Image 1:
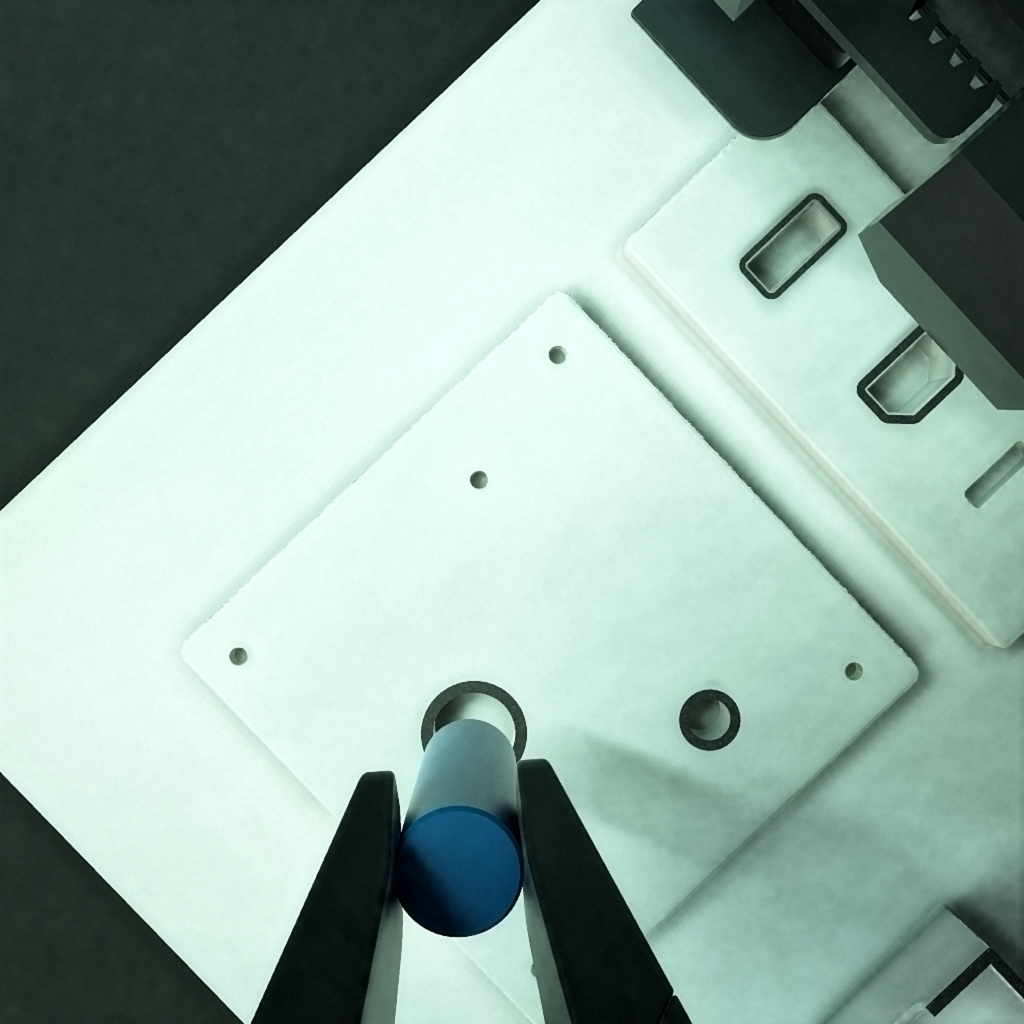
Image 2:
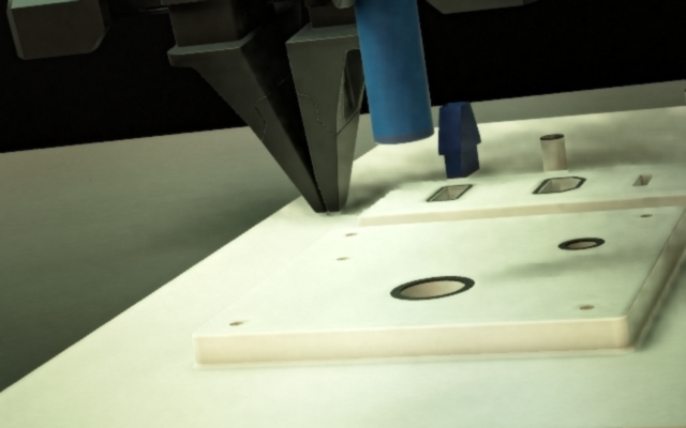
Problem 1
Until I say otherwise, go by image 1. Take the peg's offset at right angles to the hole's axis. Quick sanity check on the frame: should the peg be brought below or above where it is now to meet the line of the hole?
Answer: Below
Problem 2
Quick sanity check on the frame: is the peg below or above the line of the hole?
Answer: Above
